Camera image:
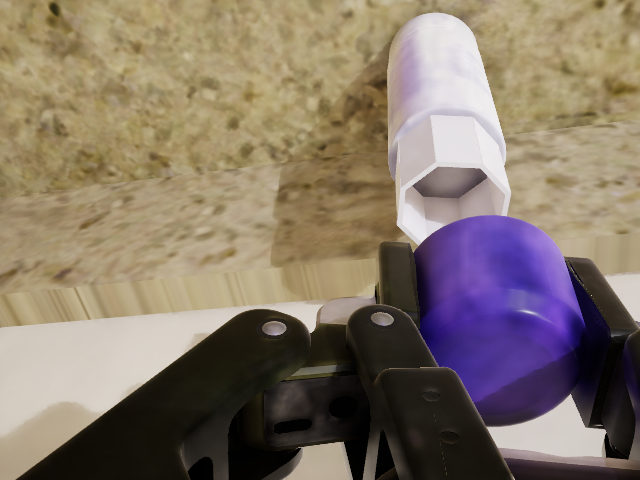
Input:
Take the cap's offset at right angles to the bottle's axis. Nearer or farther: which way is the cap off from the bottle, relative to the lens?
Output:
Nearer
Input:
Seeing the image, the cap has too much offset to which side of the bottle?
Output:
The right
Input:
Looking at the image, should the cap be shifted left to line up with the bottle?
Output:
Yes
